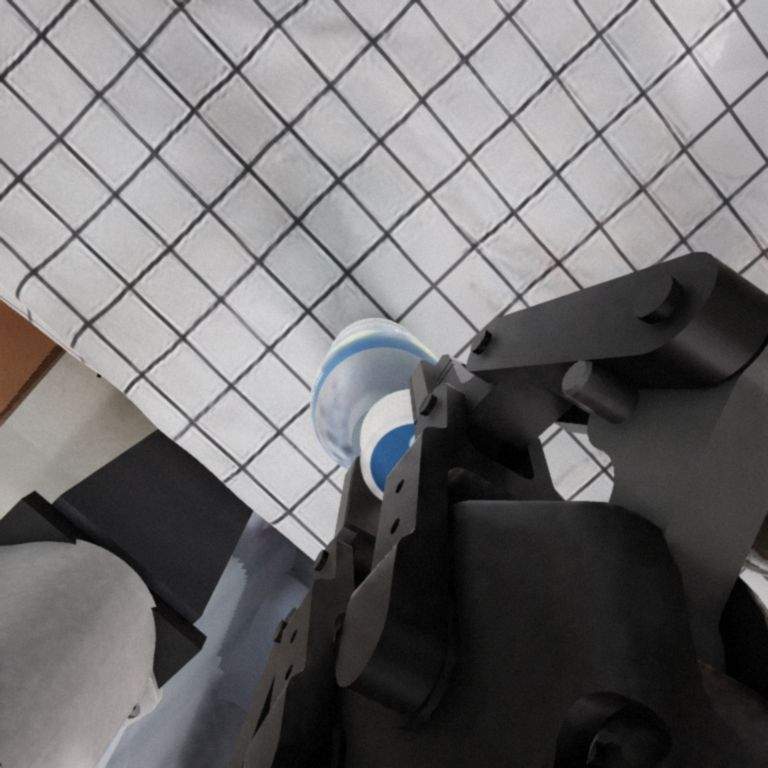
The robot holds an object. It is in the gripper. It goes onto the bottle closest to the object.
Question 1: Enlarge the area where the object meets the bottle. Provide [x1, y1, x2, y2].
[270, 340, 480, 550]
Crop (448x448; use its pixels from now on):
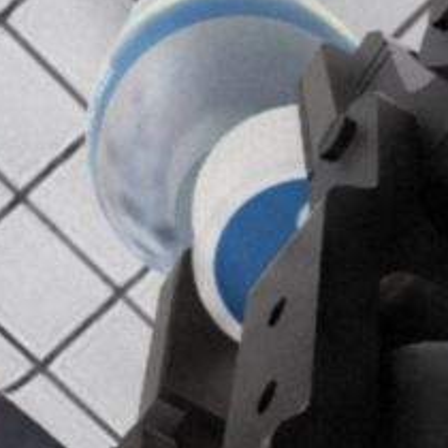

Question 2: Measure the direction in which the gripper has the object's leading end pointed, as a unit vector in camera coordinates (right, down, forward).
[-0.01, -0.35, 0.94]

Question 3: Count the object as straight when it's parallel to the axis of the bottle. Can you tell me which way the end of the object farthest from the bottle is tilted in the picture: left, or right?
Left

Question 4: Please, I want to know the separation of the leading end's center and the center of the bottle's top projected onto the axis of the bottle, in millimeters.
21

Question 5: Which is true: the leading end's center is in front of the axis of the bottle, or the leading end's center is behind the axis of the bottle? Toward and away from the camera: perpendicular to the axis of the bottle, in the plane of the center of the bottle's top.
in front

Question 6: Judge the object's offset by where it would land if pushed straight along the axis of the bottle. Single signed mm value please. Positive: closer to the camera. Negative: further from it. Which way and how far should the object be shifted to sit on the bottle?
-5

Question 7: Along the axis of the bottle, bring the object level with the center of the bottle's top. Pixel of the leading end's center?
(291, 170)

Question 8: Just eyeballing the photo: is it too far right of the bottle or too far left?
It's too far right.

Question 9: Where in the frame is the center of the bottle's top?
(251, 213)

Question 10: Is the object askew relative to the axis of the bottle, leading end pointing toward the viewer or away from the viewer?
toward

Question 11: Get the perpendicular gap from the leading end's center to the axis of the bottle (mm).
9
